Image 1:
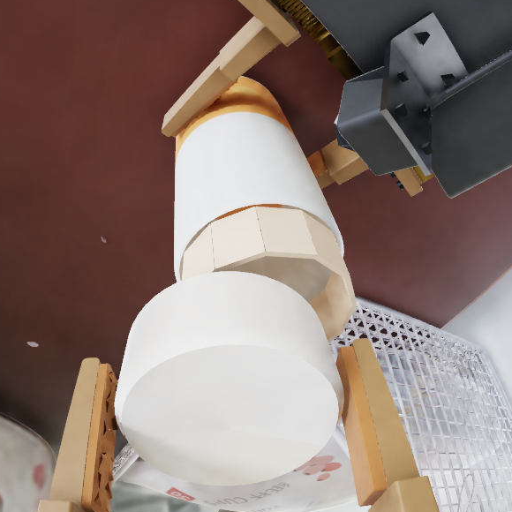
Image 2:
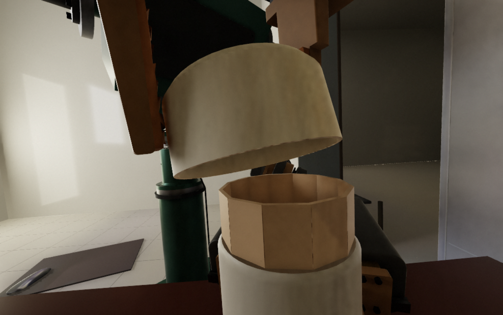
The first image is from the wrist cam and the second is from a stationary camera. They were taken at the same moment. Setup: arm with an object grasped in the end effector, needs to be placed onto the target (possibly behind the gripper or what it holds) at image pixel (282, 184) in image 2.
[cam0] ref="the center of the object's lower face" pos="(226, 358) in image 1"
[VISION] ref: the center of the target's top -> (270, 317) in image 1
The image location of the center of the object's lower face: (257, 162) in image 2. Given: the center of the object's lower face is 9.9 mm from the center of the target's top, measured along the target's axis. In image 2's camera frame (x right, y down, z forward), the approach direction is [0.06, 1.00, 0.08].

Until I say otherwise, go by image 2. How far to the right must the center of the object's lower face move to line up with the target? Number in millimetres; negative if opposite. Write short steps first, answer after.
Leading end at (257, 162), target at (282, 184)
Gap along the axis ≈ 9.9 mm
Pushed straight on, it lands at (259, 191)
Its miss has a component of 23.1 px to the left
Scale that way ≈ 2.83 px/mm
Offset = 23.1 / 2.83 = 8.2 mm
Final answer: 8.2
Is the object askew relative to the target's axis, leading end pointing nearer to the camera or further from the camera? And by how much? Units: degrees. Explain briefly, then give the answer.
If it were straight, the object would be seen about 84° from end-on
It's seen about 95° from end-on
Its tail end leans 95 - 84 = 11° further from the camera, so its leading end points nearer to the camera
Final answer: Nearer, 11 deg
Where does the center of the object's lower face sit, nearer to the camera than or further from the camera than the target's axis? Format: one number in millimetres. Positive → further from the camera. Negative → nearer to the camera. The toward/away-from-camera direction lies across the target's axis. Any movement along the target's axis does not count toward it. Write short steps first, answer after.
Image 2: leading end at (257, 162), target at (282, 184)
Image 1: leading end at (226, 358), target at (270, 317)
Let g be the gap along the axis, d the offset away from image 2's camera, and s the offset to the right in image 2
s ≈ -8.2 mm
In image 2 it looks 7.2 mm out along the axis: 0.97 g + 0.23 d + 0.01 s = 7.2
In image 1 it looks -13.0 mm across the axis (right is positive): 0.74 d + 0.68 s = -13.0
Solving: g = 9.9 mm, d = -10.0 mm
Final answer: -10.0
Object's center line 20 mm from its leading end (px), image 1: (230, 417)
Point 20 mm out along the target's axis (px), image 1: (282, 382)
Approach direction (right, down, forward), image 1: [-0.06, -0.77, 0.63]
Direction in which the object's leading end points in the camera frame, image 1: [-0.01, -0.59, 0.81]
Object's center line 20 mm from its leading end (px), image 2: (244, 105)
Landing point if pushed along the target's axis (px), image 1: (223, 328)
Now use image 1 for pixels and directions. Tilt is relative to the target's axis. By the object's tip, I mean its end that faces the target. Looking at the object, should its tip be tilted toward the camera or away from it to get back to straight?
toward
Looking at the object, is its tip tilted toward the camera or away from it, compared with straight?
away
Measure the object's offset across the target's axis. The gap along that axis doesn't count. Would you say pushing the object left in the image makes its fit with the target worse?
Yes
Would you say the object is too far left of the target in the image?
Yes
